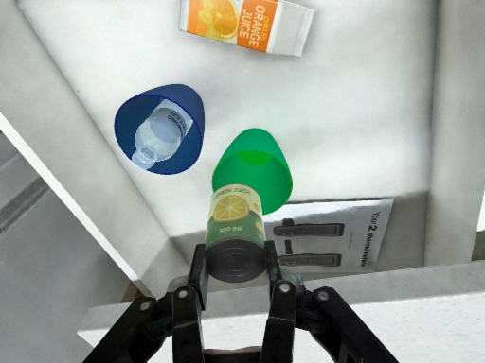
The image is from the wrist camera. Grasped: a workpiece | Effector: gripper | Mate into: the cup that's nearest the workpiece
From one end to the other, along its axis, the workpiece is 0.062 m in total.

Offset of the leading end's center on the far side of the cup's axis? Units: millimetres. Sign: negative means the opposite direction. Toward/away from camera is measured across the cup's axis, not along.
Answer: -7.5
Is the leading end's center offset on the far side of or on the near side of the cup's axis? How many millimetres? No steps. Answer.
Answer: Near side, 7.5 mm
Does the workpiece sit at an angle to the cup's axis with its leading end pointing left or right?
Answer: Left
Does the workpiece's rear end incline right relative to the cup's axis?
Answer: Yes
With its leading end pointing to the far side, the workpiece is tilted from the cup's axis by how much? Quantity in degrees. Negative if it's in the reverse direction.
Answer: +2
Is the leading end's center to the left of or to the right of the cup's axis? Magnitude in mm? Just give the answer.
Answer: Left, 12.6 mm
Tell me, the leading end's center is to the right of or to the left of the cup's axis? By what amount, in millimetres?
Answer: Left, 12.6 mm
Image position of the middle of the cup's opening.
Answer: (251, 186)
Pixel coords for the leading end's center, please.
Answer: (235, 203)
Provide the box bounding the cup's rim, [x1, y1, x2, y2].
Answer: [213, 152, 291, 215]
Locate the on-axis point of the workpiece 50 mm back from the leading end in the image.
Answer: (235, 248)
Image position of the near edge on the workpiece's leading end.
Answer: (237, 182)
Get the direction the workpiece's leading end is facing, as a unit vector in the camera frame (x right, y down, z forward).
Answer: [-0.02, -0.56, 0.83]
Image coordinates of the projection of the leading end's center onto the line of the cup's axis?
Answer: (249, 211)
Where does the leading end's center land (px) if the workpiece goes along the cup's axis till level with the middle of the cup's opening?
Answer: (239, 178)
